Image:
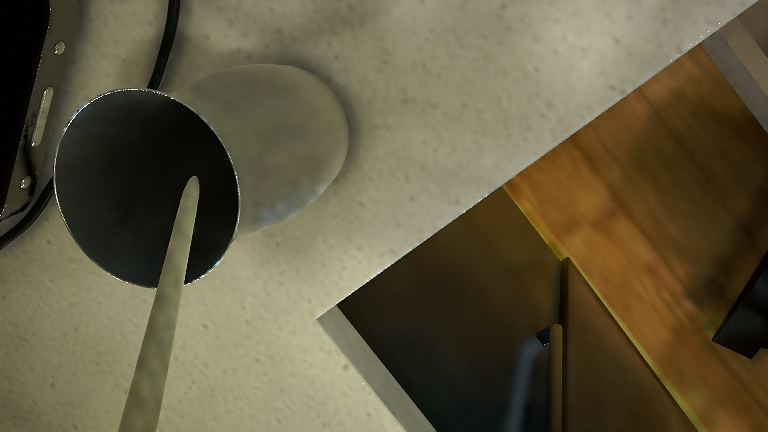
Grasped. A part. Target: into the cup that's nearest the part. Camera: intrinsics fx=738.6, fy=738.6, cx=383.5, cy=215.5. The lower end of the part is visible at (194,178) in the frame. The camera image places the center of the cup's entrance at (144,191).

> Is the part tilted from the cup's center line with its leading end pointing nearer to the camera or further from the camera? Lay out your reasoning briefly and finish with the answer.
Leading end at (194,178)
50 mm back along its center line: (181,234)
If it were straight, that would be at (113,213)
The difference has a component of 44.3 px nearer to the camera
At about 2.98 px/mm, that's 44.3 / 2.98 = 14.9 mm
Its tail end leans asin(14.9 / 50) = 17° that way, so its leading end points further from the camera
So: further
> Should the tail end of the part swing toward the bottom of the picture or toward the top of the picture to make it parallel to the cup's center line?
up
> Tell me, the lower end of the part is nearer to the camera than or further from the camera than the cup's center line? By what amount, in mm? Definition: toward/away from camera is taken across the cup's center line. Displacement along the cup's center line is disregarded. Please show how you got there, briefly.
Leading end at (194,178), cup at (144,191)
Gap along the axis ≈ 21.7 mm
Pushed straight in, it lands at (221,166)
Its miss has a component of 80.5 px nearer to the camera
Scale that way ≈ 2.28 px/mm
Offset = 80.5 / 2.28 = 35.3 mm
So: nearer, 35.3 mm
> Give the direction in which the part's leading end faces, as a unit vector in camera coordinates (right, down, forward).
[-0.16, -0.37, 0.92]
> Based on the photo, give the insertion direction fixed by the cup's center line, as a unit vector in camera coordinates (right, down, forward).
[0.23, -0.25, 0.94]
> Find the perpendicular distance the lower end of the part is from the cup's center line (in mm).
35.4 mm
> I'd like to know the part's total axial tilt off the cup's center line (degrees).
23°
